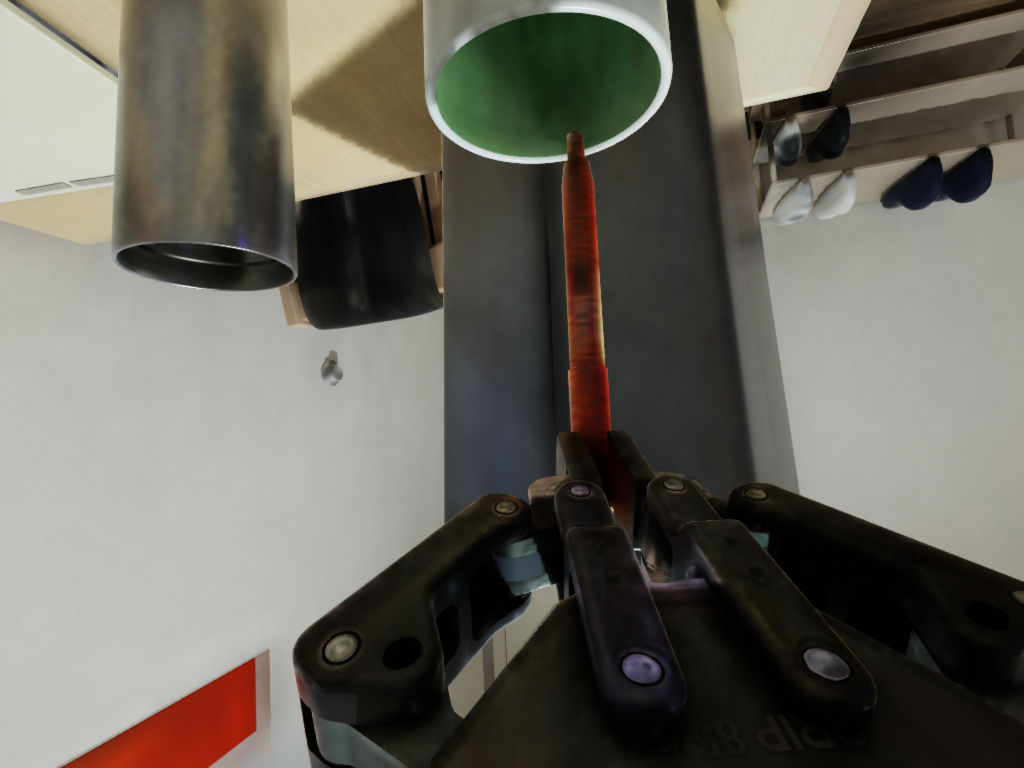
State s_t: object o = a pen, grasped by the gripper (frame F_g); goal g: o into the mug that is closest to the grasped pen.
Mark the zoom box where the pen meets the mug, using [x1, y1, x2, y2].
[320, 0, 760, 440]
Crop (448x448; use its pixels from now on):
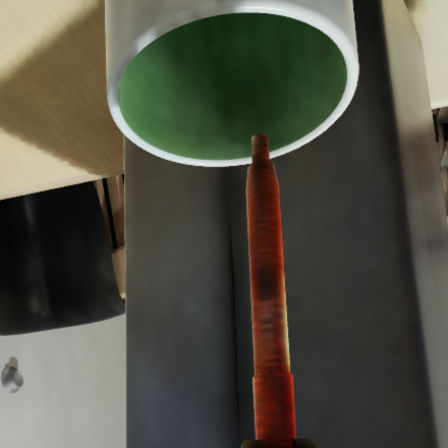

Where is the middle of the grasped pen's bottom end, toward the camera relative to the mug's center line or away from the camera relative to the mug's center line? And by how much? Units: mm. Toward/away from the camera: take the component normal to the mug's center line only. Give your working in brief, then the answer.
Leading end at (259, 138), mug at (231, 104)
Gap along the axis ≈ 3.5 mm
Pushed straight in, it lands at (259, 129)
Its miss has a component of 28.1 px away from the camera
Scale that way ≈ 1.64 px/mm
Offset = 28.1 / 1.64 = 17.1 mm
Answer: Away, 17.1 mm

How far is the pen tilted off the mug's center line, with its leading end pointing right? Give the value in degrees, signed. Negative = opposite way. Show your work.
Leading end at (259, 138)
50 mm back along its center line: (265, 261)
If it were straight, that would be at (268, 268)
The difference has a component of 2.0 px left
At about 2.8 px/mm, that's 2.0 / 2.8 = 0.7 mm
Its rear end leans asin(0.7 / 50) = 1° that way, so its leading end points right
Answer: 1

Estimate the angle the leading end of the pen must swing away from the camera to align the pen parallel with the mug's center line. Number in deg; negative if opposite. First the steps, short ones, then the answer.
Leading end at (259, 138)
50 mm back along its center line: (265, 261)
If it were straight, that would be at (268, 268)
The difference has a component of 5.9 px toward the camera
At about 0.87 px/mm, that's 5.9 / 0.87 = 6.8 mm
Its rear end leans asin(6.8 / 50) = 8° that way, so its leading end points away from the camera
Answer: -8

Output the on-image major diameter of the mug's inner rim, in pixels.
233 px

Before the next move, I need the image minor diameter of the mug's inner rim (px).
146 px

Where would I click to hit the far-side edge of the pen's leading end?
(259, 144)

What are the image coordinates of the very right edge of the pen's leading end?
(268, 137)

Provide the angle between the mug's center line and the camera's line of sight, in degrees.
57°

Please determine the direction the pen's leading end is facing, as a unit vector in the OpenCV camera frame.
[-0.02, -0.98, 0.22]

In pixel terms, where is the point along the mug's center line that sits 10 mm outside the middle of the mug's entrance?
(232, 132)
